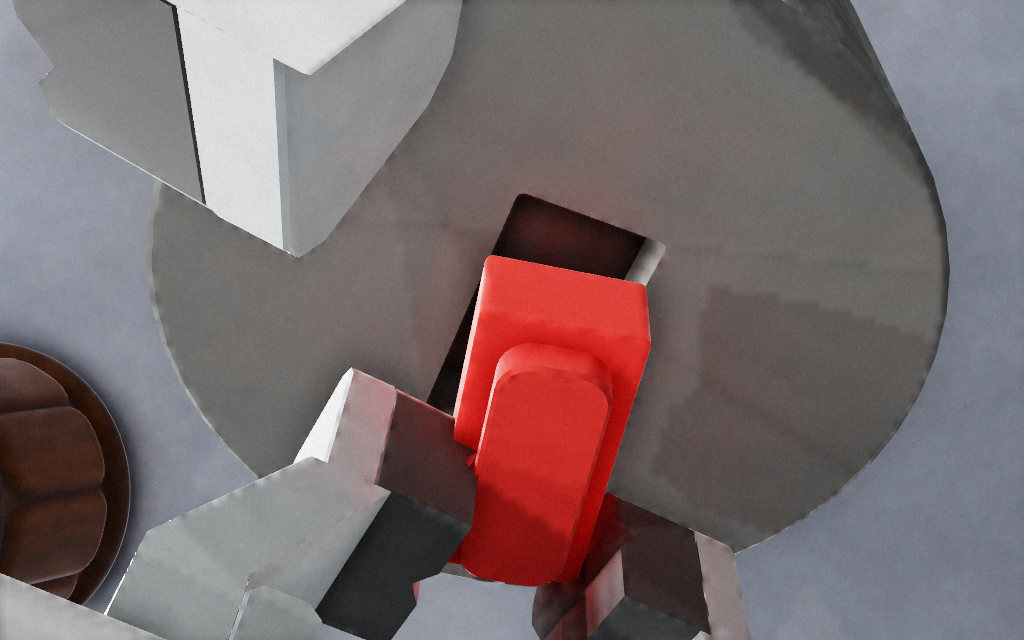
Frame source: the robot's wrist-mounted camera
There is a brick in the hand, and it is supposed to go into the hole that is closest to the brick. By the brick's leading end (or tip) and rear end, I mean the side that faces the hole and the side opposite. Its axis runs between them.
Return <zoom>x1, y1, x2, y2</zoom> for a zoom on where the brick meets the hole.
<zoom>200, 0, 810, 610</zoom>
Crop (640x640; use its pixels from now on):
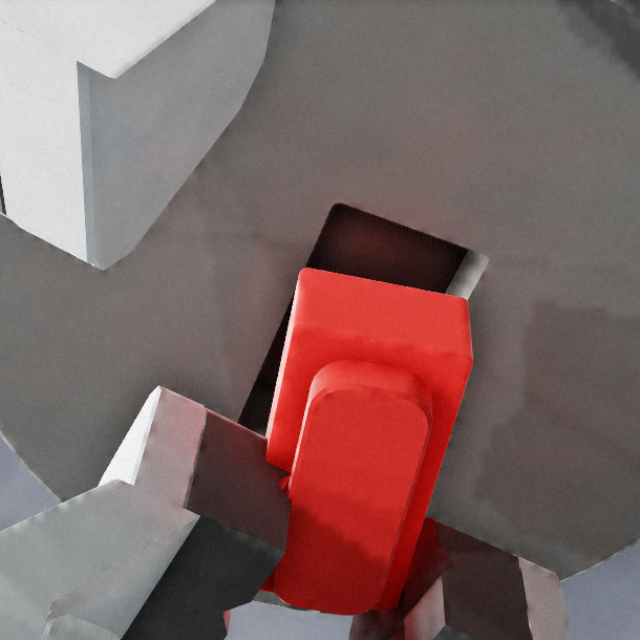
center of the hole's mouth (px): (354,348)
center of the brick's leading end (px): (351,416)
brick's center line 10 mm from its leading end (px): (348,480)
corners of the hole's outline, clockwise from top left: (334,200), (491,257), (371,473), (234,428)
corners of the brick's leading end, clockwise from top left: (300,265), (470,298), (395,546), (248,519)
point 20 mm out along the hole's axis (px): (343,479)
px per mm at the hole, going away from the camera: 7.4
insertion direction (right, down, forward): [0.07, -0.60, 0.80]
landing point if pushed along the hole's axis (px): (356,353)
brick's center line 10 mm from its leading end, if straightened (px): (345,487)
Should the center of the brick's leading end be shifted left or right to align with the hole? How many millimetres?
left, 0.3 mm
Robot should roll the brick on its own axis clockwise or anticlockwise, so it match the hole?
clockwise
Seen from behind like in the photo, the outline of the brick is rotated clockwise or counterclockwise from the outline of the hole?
counterclockwise
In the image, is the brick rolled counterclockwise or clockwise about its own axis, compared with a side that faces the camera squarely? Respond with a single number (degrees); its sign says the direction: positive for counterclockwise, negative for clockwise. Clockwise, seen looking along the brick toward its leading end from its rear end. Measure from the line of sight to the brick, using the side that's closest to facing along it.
-9
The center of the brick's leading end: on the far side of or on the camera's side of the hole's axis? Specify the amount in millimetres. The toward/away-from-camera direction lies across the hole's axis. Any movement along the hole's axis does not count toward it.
far side, 0.6 mm
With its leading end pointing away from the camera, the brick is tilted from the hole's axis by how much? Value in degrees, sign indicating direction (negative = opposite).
5
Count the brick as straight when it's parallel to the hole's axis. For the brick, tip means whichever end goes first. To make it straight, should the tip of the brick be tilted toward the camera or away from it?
The tip should be tilted 5° toward the camera.
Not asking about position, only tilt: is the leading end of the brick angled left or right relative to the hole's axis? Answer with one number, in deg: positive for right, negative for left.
-1
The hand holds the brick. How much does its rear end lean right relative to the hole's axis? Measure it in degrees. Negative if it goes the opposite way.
1
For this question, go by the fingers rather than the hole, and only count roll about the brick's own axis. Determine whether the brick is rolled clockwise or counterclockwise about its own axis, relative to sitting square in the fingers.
counterclockwise
